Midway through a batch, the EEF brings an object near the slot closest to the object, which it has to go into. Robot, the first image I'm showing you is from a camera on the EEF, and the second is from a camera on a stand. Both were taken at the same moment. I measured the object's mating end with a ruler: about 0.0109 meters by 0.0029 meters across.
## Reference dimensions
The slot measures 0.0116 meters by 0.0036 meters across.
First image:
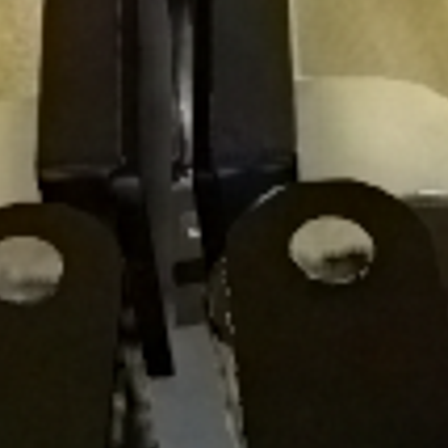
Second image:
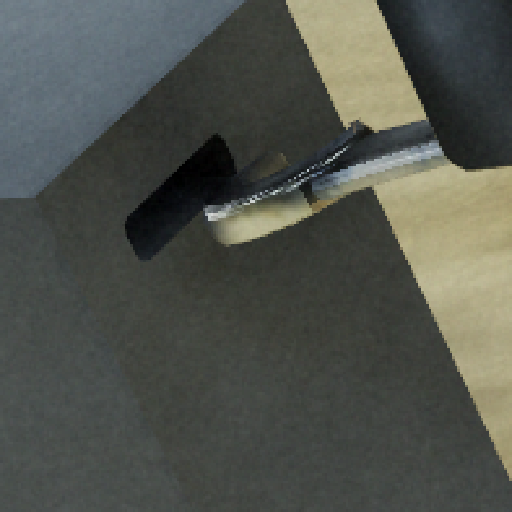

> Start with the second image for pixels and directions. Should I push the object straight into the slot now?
No. Tilt the object's rear end 8.1° down in the image and 7.8° farther from the camera, pivoting on its leading end. Twist it 3.3° counterclockwise, as seen from its rear end. Then push it straight in.
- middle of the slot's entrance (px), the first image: (226, 265)
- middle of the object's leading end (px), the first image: (220, 231)
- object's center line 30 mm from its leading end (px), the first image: (195, 42)
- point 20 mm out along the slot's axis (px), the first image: (198, 125)
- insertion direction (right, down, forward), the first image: [0.13, 0.83, 0.55]
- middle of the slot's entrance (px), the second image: (180, 198)
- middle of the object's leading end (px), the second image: (233, 198)
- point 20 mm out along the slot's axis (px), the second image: (396, 190)
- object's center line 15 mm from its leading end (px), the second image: (370, 161)
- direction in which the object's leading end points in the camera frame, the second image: [-0.60, 0.12, 0.79]
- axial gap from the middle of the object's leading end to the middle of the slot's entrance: 5 mm
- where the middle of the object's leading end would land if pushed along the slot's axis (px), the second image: (180, 200)
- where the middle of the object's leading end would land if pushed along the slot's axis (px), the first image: (227, 264)
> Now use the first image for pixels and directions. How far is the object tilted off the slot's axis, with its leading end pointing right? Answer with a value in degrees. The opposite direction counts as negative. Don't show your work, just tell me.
-1.8
